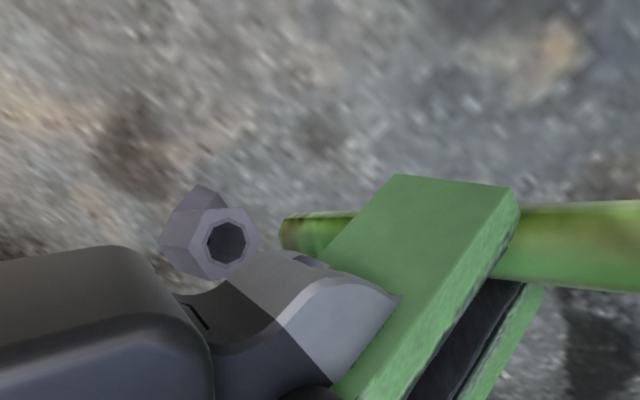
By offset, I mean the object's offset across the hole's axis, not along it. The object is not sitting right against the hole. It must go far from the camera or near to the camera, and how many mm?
Near to the camera, by 3.6 mm.
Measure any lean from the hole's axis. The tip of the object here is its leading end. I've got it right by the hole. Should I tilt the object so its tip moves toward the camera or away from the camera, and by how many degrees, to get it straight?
Tip away from the camera, 4°
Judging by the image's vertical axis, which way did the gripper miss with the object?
Up
